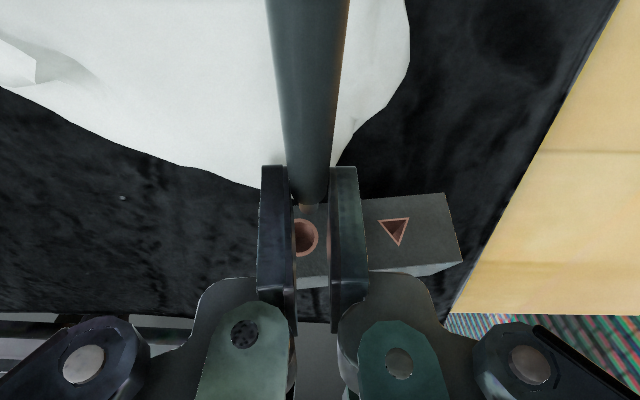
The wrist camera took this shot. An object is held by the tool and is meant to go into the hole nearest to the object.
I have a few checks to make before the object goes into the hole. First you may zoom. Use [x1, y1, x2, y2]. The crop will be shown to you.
[240, 130, 380, 270]
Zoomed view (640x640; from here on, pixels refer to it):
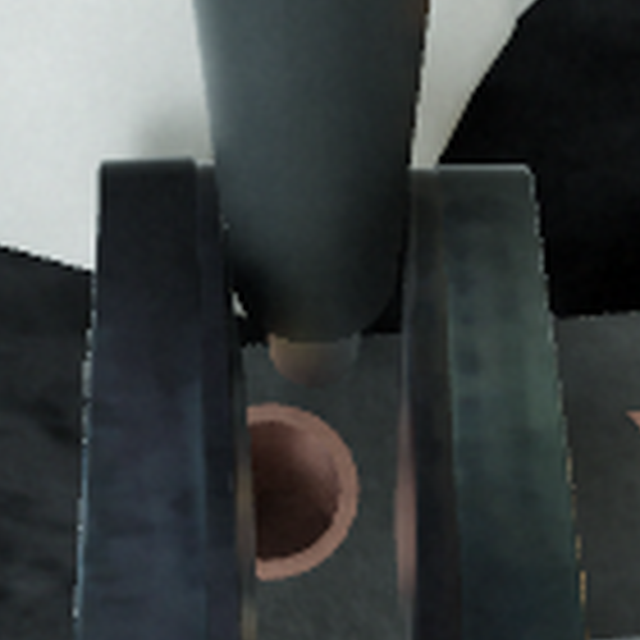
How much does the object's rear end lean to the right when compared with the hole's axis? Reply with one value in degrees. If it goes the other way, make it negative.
0
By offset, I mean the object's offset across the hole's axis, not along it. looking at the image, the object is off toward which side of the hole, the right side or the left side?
the right side
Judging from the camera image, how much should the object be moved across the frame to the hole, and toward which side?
4.0 mm toward the left
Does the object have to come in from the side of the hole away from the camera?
Yes
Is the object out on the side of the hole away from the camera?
Yes
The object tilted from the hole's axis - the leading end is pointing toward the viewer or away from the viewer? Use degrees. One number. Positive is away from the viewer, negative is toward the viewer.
-1
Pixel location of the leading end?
(313, 345)
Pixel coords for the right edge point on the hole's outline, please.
(340, 484)
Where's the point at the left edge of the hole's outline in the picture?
(196, 495)
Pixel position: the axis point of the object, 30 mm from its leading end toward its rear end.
(312, 119)
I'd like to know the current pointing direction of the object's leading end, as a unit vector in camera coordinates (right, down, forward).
[-0.03, 0.38, 0.92]
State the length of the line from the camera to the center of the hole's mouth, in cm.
11.5 cm
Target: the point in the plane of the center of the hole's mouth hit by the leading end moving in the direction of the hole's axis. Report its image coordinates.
(315, 427)
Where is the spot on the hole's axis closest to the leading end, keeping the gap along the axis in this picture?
(259, 417)
